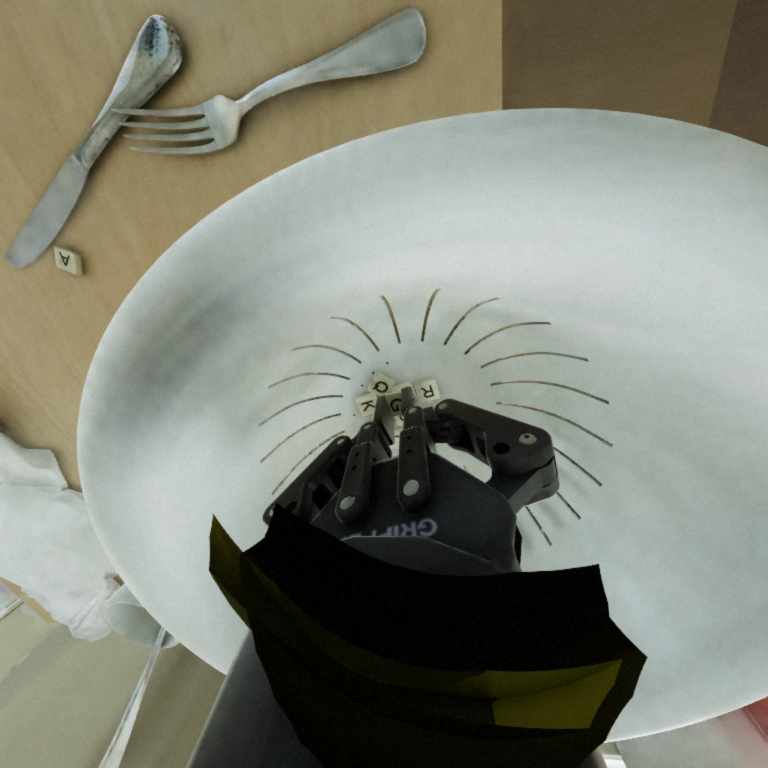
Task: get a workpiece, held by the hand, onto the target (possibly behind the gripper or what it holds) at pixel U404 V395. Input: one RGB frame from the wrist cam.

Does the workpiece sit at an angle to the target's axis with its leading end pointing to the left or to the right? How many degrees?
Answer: Hard to tell from this view: somewhere between 3° left and 26° right. I'd look again from closer, or from another side.

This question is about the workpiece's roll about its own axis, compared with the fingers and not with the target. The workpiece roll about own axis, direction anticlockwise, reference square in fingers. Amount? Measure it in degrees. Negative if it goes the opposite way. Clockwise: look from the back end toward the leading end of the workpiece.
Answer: -10

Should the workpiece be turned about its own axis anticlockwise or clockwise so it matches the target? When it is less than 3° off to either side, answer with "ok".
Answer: Anticlockwise

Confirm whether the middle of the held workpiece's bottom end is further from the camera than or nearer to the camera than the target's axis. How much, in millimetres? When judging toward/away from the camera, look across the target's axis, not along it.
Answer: Nearer, 1 mm

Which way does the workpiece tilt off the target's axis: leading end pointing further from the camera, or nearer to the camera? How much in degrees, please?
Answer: Hard to tell from this view: probably between 3° nearer and 26° further. I'd look again from closer, or from another side.

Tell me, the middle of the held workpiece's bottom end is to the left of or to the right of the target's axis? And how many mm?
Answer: Left, 5 mm

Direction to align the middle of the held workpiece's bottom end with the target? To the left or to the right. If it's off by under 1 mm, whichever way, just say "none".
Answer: Right
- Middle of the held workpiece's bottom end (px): (398, 402)
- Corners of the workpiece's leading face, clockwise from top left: (384, 393), (407, 389), (411, 411), (389, 415)
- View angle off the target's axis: 23°
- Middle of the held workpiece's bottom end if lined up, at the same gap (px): (404, 404)
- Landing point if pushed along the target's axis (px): (398, 393)
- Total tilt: 8°
